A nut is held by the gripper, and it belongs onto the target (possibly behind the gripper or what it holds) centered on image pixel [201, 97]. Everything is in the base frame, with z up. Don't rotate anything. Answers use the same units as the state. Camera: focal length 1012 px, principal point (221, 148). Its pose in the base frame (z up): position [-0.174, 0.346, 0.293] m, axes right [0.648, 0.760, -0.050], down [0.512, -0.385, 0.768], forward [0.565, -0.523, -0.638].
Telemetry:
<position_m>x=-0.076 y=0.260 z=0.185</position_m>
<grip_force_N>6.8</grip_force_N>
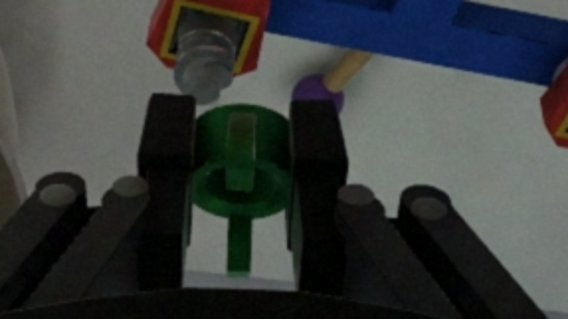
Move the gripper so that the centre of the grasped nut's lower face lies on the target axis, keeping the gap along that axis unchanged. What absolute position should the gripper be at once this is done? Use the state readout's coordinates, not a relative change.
x=-0.077 y=0.250 z=0.185
